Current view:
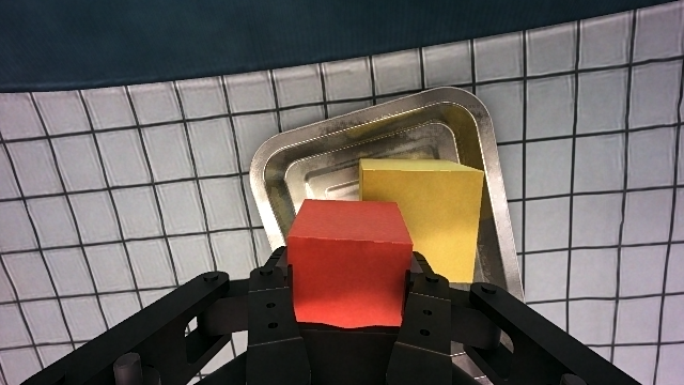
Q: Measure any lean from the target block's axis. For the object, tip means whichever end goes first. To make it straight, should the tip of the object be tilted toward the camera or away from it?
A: The tip should be tilted 6° away from the camera.

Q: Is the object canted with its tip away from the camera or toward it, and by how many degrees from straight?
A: Tip toward the camera, 6°

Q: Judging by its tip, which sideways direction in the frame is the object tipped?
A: Right

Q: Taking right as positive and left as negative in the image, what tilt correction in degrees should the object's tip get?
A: -2°

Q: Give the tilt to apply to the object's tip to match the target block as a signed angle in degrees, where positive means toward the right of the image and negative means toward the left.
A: -2°

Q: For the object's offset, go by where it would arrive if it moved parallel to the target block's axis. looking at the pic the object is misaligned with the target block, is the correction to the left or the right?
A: to the right

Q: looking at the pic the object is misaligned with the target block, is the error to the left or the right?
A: to the left
